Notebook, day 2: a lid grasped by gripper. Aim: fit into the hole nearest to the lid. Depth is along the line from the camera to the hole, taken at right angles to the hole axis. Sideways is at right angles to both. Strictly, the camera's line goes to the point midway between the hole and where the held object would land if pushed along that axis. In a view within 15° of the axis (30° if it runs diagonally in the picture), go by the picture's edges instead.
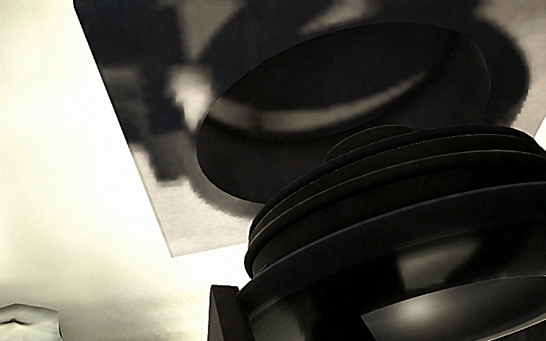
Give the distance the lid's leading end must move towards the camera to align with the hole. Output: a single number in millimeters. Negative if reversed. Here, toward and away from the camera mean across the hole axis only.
-1

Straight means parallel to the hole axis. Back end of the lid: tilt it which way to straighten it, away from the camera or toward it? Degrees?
Toward the camera, 4°

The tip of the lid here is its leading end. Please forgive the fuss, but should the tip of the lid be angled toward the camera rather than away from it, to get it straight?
No

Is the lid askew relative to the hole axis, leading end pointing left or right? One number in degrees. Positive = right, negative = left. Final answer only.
-1

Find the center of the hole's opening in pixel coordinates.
(341, 129)

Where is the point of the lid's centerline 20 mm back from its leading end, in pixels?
(393, 220)

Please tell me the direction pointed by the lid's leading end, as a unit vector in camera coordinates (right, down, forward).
[-0.17, -0.90, 0.40]

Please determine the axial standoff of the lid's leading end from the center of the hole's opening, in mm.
9

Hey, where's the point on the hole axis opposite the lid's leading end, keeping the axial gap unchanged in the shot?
(350, 159)

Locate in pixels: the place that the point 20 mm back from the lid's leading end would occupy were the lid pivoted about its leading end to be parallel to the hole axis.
(390, 218)

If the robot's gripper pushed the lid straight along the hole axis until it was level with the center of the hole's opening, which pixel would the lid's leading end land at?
(360, 121)
